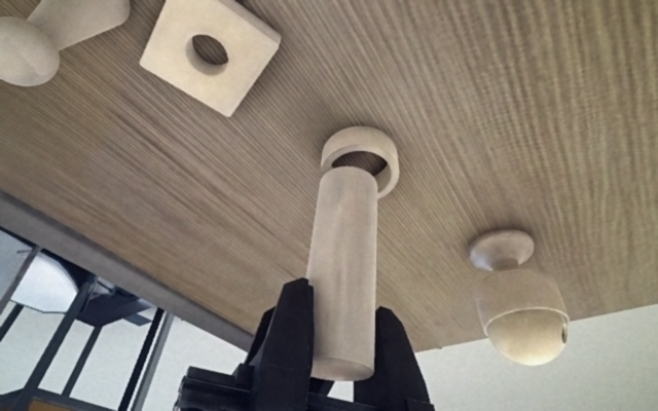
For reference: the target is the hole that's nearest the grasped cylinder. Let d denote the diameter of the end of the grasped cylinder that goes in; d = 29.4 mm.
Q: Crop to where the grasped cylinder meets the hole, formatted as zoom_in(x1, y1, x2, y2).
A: zoom_in(150, 31, 530, 411)
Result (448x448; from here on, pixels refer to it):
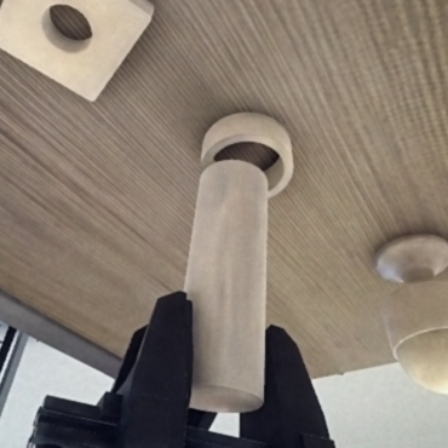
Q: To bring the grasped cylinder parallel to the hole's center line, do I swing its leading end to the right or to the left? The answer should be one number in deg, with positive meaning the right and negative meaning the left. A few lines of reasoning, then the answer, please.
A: Leading end at (233, 182)
50 mm back along its center line: (225, 285)
If it were straight, that would be at (232, 279)
The difference has a component of 7.5 px to the left
At about 2.78 px/mm, that's 7.5 / 2.78 = 2.7 mm
Its tail end leans asin(2.7 / 50) = 3° that way, so its leading end points to the right
Answer: -3
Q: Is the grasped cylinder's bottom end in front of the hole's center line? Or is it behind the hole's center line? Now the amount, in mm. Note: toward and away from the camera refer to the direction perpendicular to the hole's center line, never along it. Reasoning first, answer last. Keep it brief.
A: Leading end at (233, 182), hole at (246, 171)
Gap along the axis ≈ 6.7 mm
Pushed straight in, it lands at (233, 171)
Its miss has a component of 0.3 px away from the viewer
Scale that way ≈ 1.67 px/mm
Offset = 0.3 / 1.67 = 0.2 mm
Answer: Behind, 0.2 mm
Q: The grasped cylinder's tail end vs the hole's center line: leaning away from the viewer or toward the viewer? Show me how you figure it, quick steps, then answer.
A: If it were straight, the grasped cylinder would be seen about 44° from end-on
It's seen about 49° from end-on
Its tail end leans 49 - 44 = 5° away from the viewer, so its leading end points toward the viewer
Answer: Away
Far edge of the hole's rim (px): (246, 197)
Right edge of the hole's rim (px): (284, 170)
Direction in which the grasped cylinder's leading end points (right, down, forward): [0.09, -0.78, 0.61]
